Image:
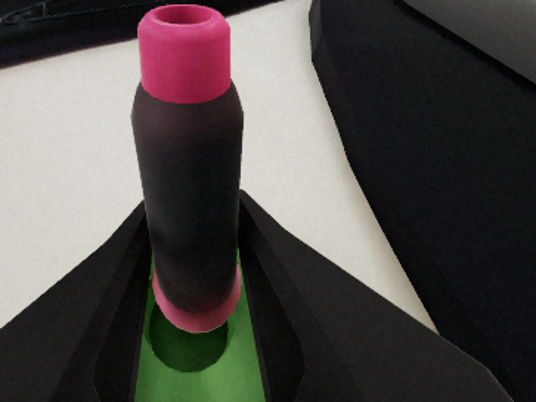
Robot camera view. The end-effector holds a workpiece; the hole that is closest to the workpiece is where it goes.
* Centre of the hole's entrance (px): (188, 306)
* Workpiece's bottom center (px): (196, 279)
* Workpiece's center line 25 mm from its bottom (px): (196, 252)

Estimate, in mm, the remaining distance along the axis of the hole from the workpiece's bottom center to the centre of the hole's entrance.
Unclear from nearly end-on: probably 0 to 7 mm. A side view would settle it.
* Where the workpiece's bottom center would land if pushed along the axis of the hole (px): (196, 281)
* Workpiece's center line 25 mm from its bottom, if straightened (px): (198, 258)
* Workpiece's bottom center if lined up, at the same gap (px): (188, 304)

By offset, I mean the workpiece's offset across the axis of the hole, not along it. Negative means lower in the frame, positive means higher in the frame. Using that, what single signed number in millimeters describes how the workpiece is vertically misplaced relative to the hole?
+9.7 mm

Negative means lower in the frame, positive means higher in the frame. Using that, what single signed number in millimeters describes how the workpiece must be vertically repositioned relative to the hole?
-9.7 mm

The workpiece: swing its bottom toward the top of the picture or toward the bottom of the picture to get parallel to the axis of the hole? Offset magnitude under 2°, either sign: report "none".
Up

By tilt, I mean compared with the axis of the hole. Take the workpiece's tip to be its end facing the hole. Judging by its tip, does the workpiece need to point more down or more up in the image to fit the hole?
up

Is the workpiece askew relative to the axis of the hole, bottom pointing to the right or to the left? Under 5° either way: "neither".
neither

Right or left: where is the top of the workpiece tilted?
left

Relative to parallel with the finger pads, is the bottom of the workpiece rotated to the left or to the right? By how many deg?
0°

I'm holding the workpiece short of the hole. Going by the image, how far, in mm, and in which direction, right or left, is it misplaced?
3.5 mm, right

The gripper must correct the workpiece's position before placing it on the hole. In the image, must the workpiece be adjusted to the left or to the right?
To the left
